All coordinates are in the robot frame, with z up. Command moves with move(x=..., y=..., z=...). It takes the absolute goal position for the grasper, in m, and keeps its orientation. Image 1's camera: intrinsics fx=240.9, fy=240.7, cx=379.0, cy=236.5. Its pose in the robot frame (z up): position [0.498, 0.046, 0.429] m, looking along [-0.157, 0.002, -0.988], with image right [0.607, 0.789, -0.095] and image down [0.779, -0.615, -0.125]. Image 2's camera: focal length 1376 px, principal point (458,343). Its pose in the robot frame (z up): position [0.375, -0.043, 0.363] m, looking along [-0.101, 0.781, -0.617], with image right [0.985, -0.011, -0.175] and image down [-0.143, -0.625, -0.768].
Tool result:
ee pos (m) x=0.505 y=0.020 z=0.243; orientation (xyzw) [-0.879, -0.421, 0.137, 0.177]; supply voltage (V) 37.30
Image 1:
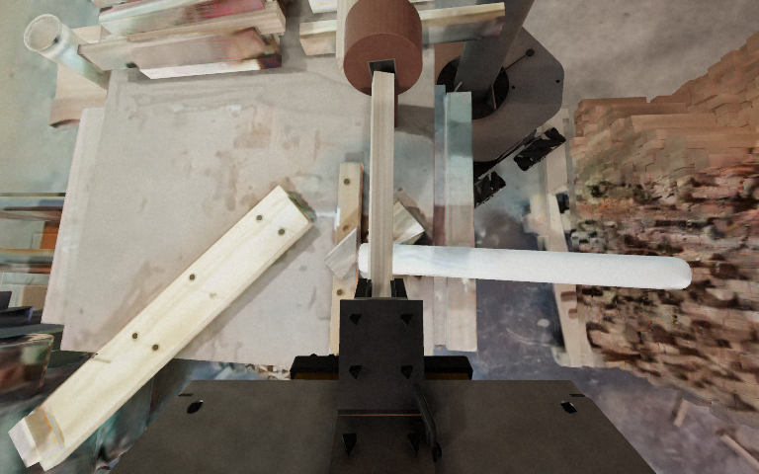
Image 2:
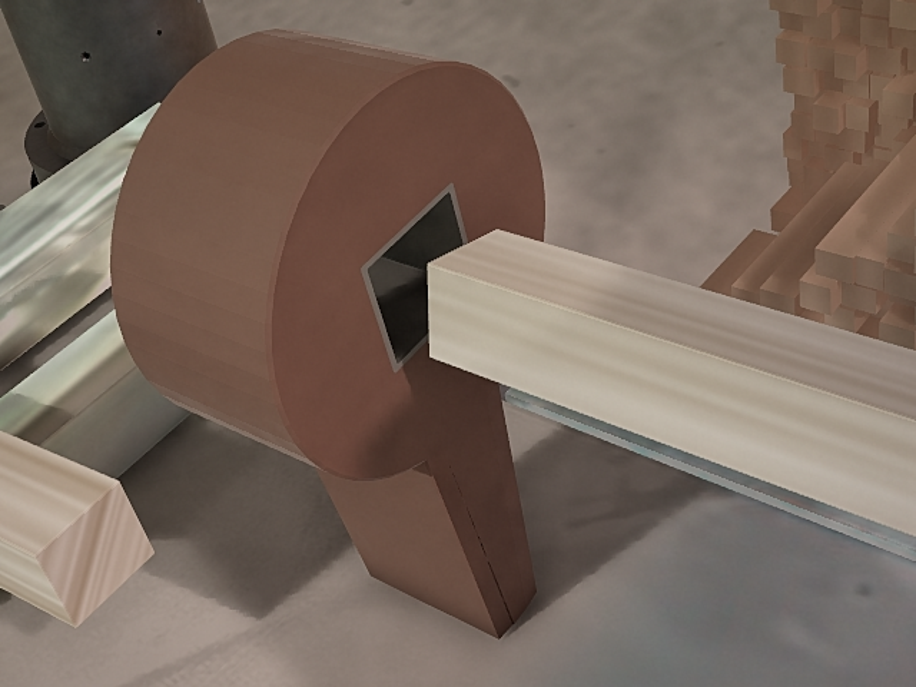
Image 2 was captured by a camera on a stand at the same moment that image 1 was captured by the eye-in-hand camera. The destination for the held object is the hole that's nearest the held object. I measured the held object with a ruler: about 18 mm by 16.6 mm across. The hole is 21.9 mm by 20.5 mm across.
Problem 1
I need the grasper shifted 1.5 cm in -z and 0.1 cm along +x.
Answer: move(x=0.506, y=0.020, z=0.228)

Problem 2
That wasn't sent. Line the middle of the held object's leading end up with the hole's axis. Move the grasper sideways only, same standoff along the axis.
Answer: move(x=0.505, y=0.020, z=0.243)
